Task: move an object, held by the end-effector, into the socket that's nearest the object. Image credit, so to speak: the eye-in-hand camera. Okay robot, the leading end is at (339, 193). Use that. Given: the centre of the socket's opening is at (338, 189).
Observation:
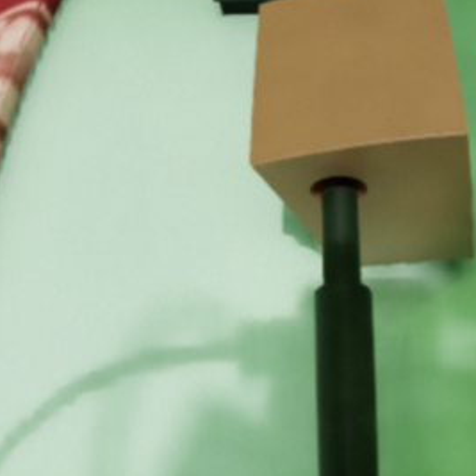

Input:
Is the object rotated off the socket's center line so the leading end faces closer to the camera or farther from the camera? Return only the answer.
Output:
Farther
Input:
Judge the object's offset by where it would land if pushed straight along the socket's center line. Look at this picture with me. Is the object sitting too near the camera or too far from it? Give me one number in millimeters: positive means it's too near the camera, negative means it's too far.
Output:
+5.5 mm
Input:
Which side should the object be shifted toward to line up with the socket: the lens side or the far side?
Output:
the far side
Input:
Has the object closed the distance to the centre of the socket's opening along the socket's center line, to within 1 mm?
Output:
No
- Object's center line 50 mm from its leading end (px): (346, 426)
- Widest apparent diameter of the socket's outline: 57 px
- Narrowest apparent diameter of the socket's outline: 26 px
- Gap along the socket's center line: 3.8 mm
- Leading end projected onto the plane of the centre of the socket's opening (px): (338, 178)
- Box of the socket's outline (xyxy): [310, 176, 367, 202]
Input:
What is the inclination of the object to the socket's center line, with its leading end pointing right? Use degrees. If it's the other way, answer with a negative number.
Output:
-0.3
